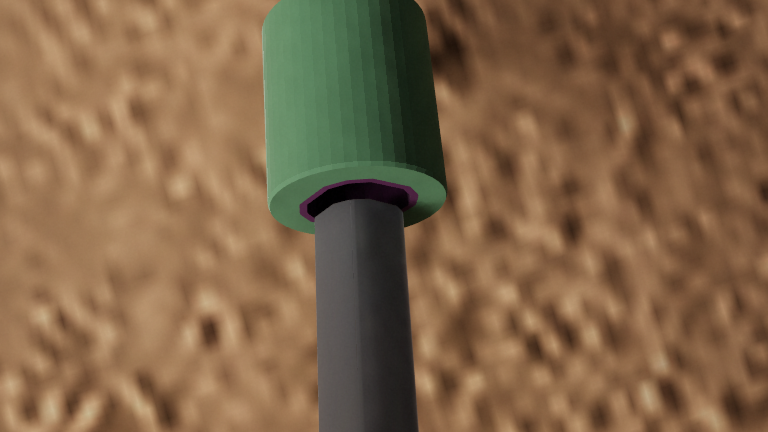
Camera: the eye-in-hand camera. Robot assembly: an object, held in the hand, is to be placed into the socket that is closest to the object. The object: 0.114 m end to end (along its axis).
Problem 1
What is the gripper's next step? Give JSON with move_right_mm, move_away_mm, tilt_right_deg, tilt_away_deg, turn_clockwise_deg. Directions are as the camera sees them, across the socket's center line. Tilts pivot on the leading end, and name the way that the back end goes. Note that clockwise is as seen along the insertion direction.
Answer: {"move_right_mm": 0.2, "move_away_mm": -3.1, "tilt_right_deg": 2, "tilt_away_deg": 3, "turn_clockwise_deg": 0}
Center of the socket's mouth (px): [358, 204]
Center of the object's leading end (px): [358, 218]
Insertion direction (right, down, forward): [-0.09, -0.92, 0.37]
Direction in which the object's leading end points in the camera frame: [-0.06, -0.91, 0.42]
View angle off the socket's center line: 67°
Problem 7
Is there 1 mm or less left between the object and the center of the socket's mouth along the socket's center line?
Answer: Yes
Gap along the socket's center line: 0.8 mm
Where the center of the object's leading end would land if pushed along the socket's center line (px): [358, 213]
